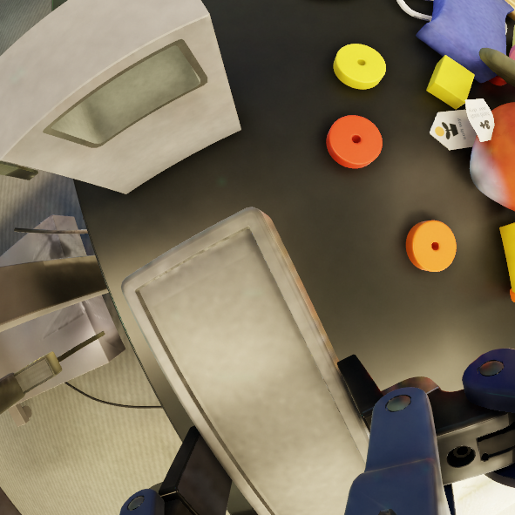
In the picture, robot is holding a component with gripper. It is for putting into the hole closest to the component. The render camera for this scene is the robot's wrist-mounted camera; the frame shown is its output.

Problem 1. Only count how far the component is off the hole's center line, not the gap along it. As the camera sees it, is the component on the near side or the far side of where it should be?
the near side

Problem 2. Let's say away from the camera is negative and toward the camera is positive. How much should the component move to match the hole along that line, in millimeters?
-6 mm

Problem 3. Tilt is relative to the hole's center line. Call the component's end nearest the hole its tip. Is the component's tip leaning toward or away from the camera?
It's leaning away from the camera.

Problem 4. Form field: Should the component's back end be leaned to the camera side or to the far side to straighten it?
The back end should be leaned 2.1° to the far side.
